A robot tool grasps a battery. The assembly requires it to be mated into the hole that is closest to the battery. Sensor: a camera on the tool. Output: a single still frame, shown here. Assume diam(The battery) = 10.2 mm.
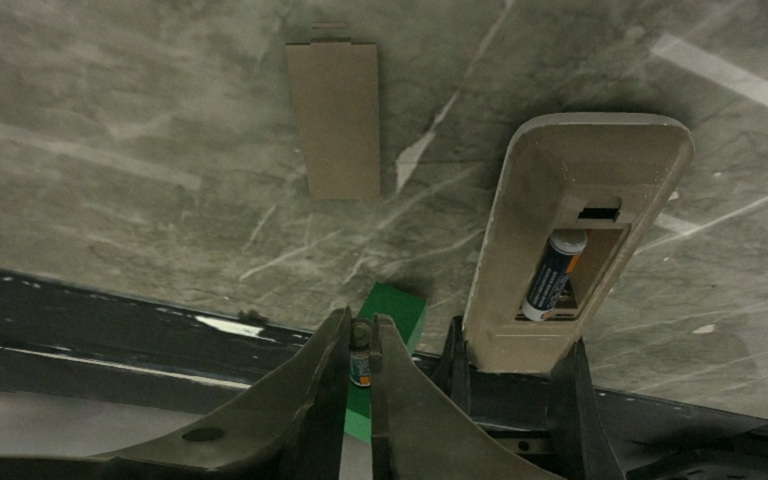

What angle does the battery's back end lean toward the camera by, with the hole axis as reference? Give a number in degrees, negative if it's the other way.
11

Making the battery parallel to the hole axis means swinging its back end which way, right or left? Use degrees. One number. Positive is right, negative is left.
1
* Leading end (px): (364, 371)
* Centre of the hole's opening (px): (364, 374)
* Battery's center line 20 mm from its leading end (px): (362, 356)
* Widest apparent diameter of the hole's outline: 30 px
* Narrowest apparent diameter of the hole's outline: 28 px
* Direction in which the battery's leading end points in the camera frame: [0.00, 0.49, 0.87]
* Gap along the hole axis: 3.2 mm
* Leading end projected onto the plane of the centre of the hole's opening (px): (364, 375)
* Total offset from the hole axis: 0.4 mm
